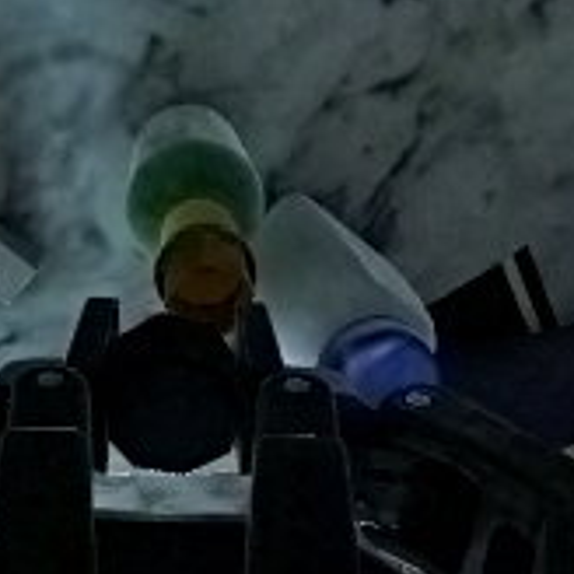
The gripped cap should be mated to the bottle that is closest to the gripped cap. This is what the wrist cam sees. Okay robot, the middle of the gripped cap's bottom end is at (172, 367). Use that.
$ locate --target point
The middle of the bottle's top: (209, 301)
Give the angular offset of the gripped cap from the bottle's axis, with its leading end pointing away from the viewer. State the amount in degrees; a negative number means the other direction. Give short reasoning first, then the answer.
If it were straight, the gripped cap would be seen about 27° from end-on
It's seen about 28° from end-on
Its rear end leans 28 - 27 = 1° away from the viewer, so its leading end points toward the viewer
Final answer: -1

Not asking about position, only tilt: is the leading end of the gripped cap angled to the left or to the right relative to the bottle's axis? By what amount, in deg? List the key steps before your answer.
Leading end at (172, 367)
20 mm back along its center line: (172, 417)
If it were straight, that would be at (174, 415)
The difference has a component of 1.8 px to the left
At about 5.5 px/mm, that's 1.8 / 5.5 = 0.3 mm
Its rear end leans asin(0.3 / 20) = 1° that way, so its leading end points to the right
Final answer: Right, 1 deg
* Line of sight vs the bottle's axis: 22 deg
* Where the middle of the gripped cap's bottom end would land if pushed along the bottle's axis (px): (170, 308)
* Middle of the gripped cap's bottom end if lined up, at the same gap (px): (218, 359)
